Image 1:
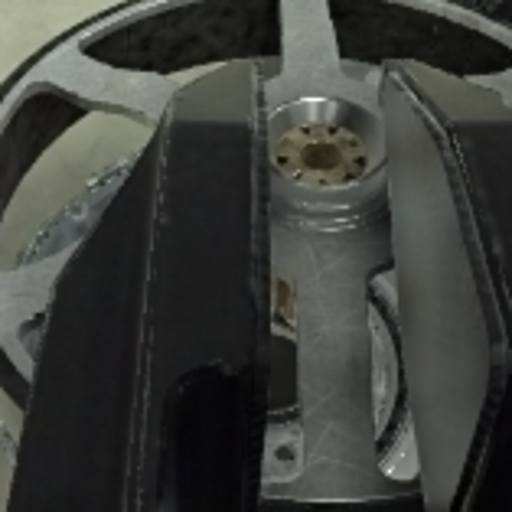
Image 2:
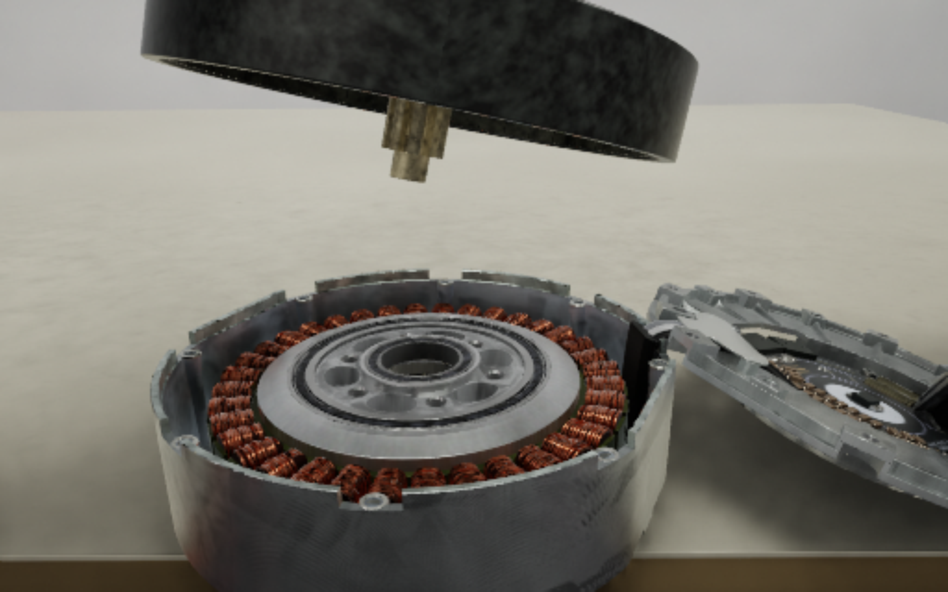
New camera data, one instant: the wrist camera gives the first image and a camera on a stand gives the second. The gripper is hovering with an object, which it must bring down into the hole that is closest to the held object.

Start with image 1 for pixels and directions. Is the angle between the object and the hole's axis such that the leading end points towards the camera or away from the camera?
Towards
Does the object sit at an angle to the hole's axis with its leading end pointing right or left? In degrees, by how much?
Right, 4°
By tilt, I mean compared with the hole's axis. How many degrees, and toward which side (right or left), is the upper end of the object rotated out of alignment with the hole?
4° to the left
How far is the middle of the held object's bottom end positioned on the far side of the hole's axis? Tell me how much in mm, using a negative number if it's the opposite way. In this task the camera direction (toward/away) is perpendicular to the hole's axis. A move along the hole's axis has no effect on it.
-2.0
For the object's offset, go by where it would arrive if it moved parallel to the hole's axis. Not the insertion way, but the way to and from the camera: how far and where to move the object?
2.0 mm farther from the camera
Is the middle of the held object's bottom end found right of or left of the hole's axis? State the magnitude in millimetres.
Right, 2.8 mm
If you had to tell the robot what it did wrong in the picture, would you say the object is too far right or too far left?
I'd say it's too far right.
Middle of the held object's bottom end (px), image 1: (302, 309)
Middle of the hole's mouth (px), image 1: (270, 367)
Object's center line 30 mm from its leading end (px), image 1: (320, 155)
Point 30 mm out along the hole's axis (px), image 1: (282, 304)
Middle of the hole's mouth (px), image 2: (420, 357)
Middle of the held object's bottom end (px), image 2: (407, 179)
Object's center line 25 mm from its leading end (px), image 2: (433, 28)
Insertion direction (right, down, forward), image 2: [0.01, 0.94, 0.34]
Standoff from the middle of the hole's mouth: 35.0 mm
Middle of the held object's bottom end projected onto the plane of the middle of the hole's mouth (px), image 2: (415, 365)
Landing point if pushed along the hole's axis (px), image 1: (284, 381)
